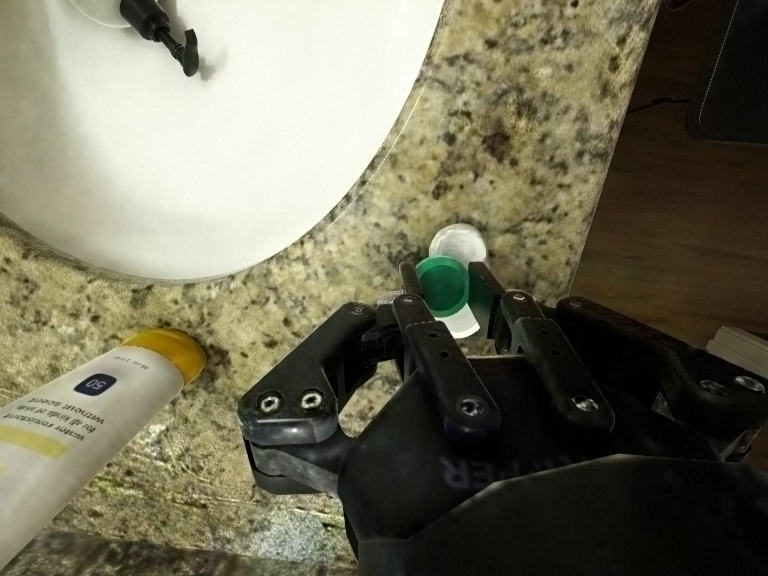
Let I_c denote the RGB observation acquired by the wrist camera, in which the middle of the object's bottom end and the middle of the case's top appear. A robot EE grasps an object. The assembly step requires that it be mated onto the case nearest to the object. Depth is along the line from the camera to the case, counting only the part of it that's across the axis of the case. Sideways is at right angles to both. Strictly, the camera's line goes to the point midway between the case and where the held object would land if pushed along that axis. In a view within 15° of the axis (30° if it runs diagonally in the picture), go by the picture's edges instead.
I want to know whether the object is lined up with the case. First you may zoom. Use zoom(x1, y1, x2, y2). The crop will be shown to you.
zoom(340, 200, 490, 350)
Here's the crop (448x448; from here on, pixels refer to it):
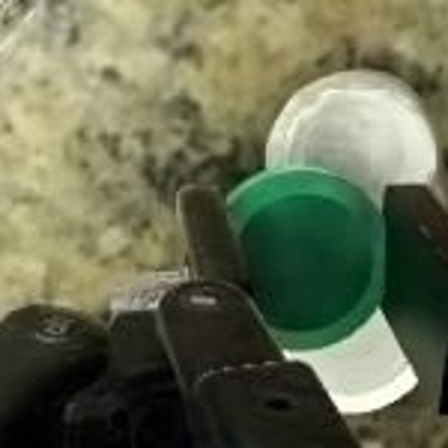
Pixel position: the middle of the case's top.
[360, 164]
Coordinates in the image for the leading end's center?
[292, 253]
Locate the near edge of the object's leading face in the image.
[250, 176]
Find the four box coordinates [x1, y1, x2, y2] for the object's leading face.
[203, 165, 379, 337]
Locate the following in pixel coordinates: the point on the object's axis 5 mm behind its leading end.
[297, 259]
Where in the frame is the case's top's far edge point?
[392, 228]
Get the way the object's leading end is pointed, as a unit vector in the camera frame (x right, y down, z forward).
[-0.04, -0.21, 0.98]
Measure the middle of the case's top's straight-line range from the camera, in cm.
18.8 cm
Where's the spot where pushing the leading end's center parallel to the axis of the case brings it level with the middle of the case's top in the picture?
[286, 237]
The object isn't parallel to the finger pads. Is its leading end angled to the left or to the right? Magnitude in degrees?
0°
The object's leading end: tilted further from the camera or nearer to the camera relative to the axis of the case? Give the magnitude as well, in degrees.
Further, 3°
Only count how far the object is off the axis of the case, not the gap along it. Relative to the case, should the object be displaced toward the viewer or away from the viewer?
Toward the viewer
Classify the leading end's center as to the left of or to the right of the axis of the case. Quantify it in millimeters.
Left, 17.5 mm
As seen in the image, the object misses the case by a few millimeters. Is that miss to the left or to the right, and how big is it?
To the left, 17.5 mm
